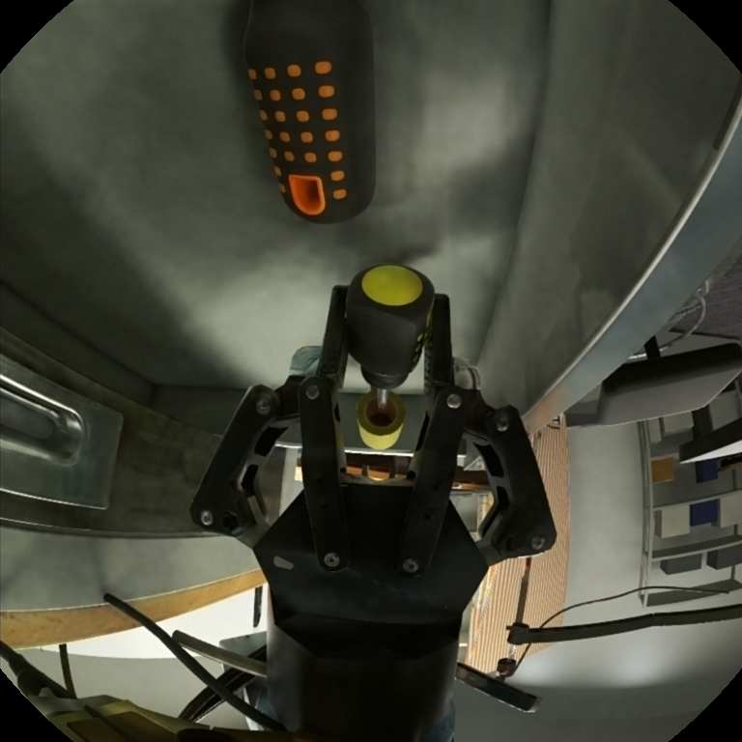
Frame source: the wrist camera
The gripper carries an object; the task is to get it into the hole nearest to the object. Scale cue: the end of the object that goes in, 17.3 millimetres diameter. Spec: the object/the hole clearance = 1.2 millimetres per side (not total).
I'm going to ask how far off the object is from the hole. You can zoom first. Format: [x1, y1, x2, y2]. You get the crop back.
[330, 340, 440, 450]
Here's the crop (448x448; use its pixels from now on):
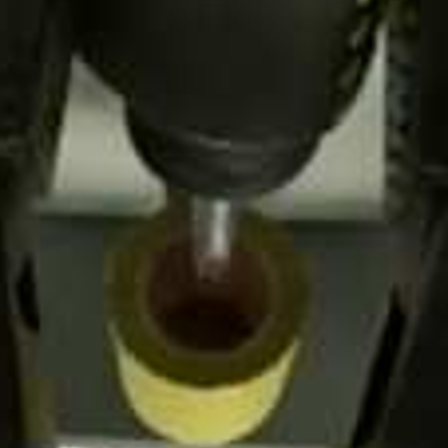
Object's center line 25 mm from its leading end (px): [217, 188]
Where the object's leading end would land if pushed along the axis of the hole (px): [208, 294]
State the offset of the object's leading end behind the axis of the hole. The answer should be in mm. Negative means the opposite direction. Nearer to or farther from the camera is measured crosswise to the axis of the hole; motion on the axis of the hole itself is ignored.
-0.5
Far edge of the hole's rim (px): [212, 233]
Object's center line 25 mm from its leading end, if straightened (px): [214, 217]
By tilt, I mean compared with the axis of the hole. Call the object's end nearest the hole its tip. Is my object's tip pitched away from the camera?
No.
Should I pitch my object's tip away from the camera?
Yes.
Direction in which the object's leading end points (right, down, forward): [-0.01, 0.53, 0.85]
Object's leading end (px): [210, 271]
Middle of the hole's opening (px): [208, 291]
